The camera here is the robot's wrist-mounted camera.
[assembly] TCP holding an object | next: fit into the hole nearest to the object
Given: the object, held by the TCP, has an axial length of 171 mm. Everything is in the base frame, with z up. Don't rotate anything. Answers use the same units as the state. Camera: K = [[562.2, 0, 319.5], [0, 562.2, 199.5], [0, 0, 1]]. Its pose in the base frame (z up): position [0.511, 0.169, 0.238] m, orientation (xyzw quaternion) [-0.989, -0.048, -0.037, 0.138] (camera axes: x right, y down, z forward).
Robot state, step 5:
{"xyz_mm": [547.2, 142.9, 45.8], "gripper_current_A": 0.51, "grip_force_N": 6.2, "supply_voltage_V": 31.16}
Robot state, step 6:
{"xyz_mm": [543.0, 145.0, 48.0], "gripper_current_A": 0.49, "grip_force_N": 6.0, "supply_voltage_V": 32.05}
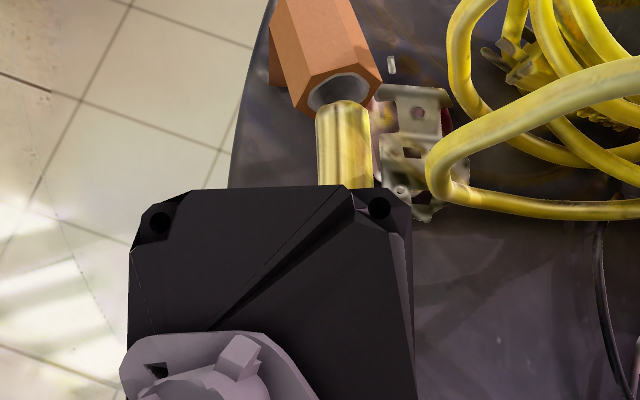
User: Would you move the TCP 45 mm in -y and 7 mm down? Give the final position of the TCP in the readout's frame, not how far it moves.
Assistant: [543.0, 100.0, 41.0]
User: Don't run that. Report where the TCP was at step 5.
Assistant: [547.2, 142.9, 45.8]
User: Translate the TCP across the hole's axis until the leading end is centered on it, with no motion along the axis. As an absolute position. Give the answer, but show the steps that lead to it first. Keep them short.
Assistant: Now at [543.0, 145.0, 48.0]
Move by [0.3, 0.0, -0.3]
x: 543.0 + 0.3 = 543.3
y: 145.0 + 0.0 = 145.0
z: 48.0 - 0.3 = 47.7
Answer: [543.3, 145.0, 47.7]
